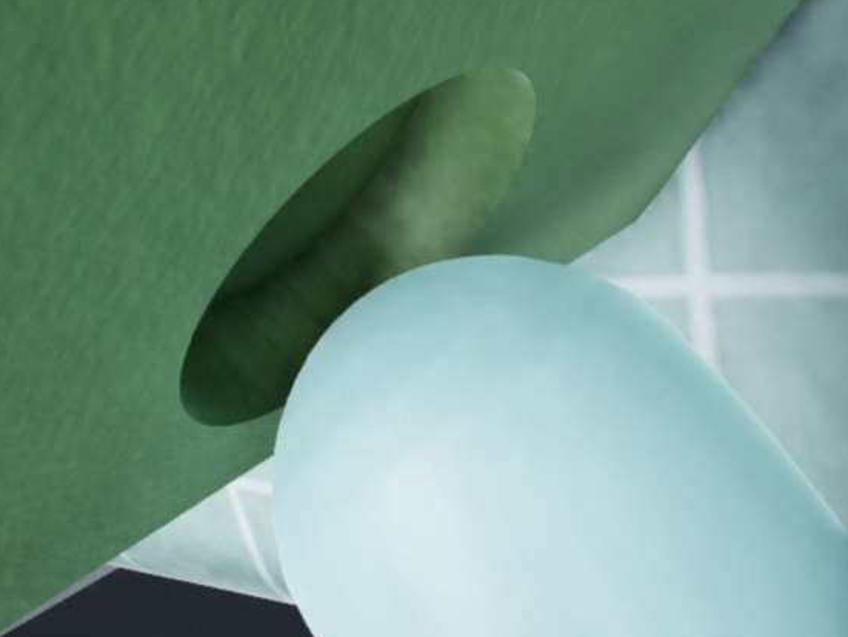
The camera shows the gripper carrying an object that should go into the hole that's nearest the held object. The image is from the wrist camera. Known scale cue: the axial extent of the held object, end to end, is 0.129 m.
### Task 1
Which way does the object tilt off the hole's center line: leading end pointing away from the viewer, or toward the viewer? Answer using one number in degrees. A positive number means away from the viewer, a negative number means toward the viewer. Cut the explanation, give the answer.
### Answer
-4
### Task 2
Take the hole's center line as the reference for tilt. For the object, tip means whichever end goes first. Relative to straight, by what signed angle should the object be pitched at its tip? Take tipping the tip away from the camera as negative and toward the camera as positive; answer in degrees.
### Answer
-4°
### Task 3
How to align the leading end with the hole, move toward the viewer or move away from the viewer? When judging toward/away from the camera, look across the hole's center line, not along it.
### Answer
Toward
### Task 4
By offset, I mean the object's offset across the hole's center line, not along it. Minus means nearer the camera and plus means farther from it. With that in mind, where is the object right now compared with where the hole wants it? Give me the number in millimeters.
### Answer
+3.0 mm
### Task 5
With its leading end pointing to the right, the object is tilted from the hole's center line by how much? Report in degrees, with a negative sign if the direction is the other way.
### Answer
6
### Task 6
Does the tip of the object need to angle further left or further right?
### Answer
Further left
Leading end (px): (361, 305)
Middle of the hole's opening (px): (371, 259)
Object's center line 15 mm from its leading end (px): (492, 474)
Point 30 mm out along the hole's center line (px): (699, 590)
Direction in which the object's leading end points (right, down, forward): [-0.62, -0.76, 0.20]
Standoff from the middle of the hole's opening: 0.9 mm
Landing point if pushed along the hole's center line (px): (353, 297)
